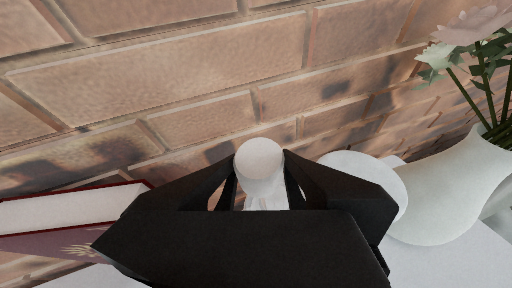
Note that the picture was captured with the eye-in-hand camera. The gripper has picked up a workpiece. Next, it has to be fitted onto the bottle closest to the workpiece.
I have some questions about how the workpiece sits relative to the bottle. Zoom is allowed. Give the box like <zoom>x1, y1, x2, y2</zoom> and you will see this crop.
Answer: <zoom>210, 130, 310, 230</zoom>
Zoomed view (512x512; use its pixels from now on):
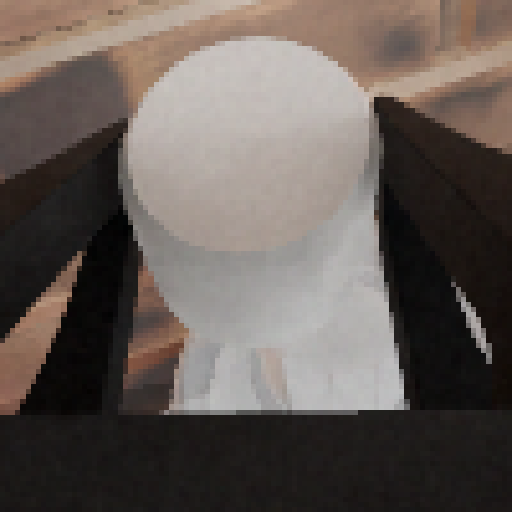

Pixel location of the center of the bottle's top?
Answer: (331, 286)

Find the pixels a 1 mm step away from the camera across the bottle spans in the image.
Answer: 5.1

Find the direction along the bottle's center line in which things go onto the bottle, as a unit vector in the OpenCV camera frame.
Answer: [0.12, 0.68, 0.72]

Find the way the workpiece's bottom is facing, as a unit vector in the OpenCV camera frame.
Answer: [0.08, 0.60, 0.79]

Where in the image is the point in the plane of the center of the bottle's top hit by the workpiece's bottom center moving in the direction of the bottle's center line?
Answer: (270, 290)

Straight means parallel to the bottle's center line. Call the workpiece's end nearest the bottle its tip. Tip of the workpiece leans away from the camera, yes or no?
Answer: Yes

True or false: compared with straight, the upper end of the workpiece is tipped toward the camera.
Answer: True

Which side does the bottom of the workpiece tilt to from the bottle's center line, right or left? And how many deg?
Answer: 2° left

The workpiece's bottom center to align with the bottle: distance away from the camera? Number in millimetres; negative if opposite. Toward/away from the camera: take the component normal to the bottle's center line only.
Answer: -1
